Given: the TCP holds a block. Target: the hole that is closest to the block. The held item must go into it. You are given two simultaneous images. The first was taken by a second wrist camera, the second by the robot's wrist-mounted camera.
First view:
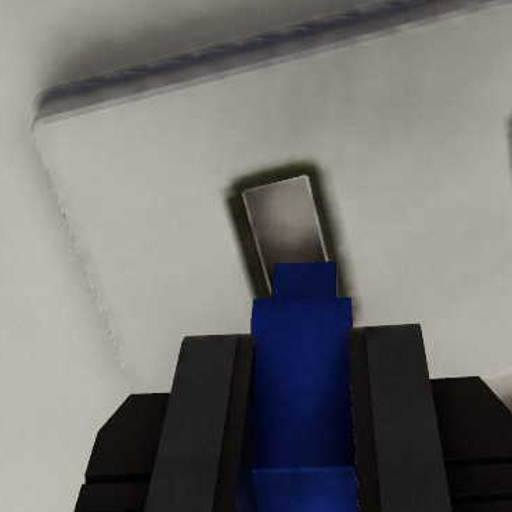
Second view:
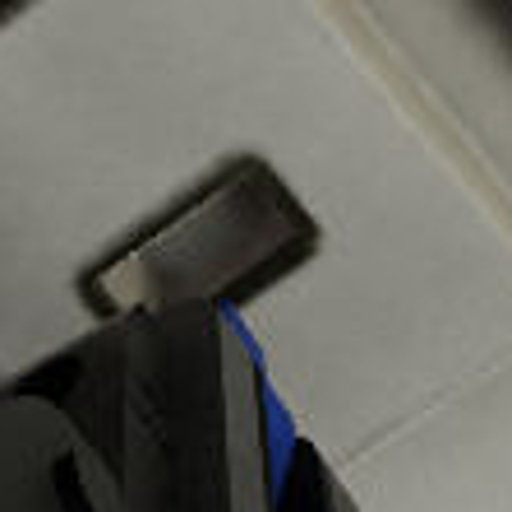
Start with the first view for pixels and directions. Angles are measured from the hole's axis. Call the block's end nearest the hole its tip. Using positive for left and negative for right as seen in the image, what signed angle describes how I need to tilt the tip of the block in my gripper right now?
9°
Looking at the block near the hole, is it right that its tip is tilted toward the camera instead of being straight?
Yes
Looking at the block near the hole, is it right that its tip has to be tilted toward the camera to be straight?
No
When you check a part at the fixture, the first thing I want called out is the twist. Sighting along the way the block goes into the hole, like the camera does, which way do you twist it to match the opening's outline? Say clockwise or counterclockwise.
counterclockwise
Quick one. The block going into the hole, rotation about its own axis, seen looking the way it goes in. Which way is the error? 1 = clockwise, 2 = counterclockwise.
1
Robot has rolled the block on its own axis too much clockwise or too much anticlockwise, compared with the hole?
clockwise
